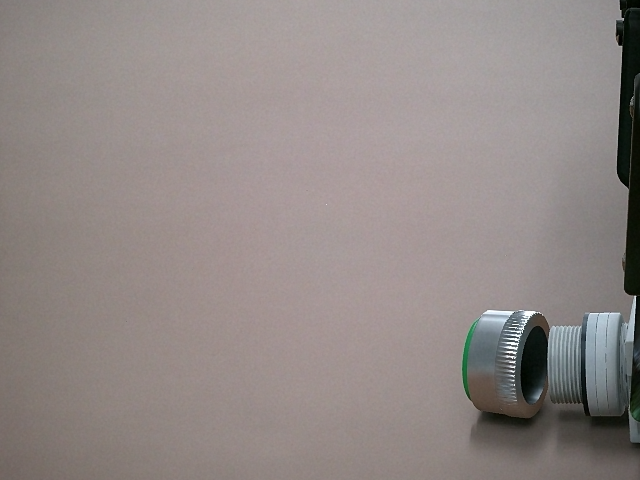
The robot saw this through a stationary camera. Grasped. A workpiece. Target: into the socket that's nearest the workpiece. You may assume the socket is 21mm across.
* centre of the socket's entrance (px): (534, 365)

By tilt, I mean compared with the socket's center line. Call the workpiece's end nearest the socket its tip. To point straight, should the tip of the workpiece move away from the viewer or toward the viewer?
away
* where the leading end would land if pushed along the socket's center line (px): (536, 363)
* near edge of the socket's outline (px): (520, 363)
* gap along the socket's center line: 4.4 mm
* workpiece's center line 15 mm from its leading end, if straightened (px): (605, 370)
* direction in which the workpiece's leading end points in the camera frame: [-0.98, 0.02, 0.22]

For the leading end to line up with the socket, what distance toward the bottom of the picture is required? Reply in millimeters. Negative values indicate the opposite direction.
0.6
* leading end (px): (552, 364)

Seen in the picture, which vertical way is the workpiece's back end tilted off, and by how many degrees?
Up, 6°

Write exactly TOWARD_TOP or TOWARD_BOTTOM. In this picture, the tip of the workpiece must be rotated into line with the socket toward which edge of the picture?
TOWARD_TOP

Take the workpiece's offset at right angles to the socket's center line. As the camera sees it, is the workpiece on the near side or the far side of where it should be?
the far side

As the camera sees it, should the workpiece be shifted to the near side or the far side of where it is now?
the near side
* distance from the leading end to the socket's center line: 1.8 mm
